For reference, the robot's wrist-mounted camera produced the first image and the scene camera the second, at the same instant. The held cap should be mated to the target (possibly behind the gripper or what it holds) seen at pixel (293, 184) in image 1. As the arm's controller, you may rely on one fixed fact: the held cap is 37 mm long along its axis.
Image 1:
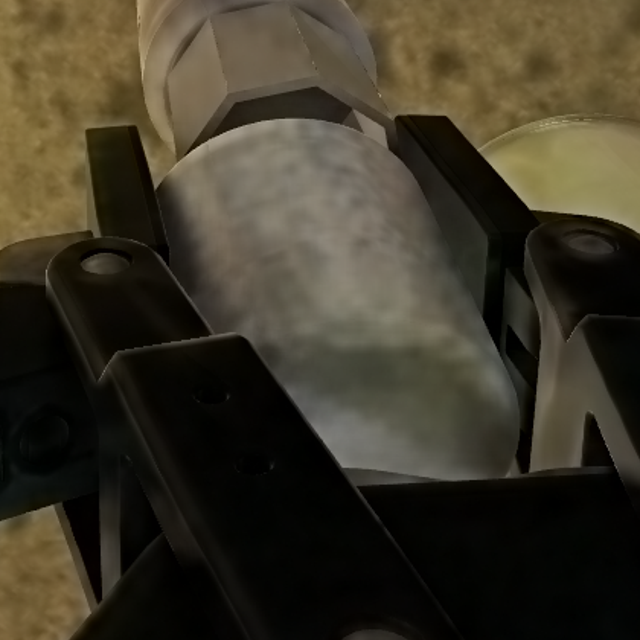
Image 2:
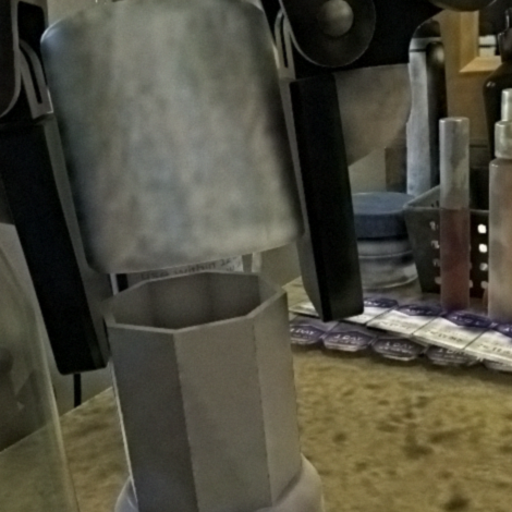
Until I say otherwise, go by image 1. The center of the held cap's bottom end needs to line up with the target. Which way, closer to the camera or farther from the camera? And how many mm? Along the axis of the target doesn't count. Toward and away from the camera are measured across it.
2.4 mm closer
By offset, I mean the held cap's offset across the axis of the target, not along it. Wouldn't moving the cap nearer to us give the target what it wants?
Yes
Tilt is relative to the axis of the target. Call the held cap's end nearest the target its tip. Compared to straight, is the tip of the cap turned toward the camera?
Yes
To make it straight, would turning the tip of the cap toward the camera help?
No
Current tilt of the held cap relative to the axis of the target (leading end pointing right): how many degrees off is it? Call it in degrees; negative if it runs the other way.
0
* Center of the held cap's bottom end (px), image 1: (281,228)
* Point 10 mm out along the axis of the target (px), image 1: (304,219)
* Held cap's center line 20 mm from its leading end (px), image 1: (313,340)
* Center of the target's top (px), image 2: (192,297)
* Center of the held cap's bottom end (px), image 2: (202,254)
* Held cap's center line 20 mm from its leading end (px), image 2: (178,130)
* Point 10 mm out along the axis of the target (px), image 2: (184,237)
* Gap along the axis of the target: 6.0 mm
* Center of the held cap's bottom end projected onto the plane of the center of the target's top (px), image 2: (206,289)
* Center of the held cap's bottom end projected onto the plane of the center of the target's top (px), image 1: (275,207)
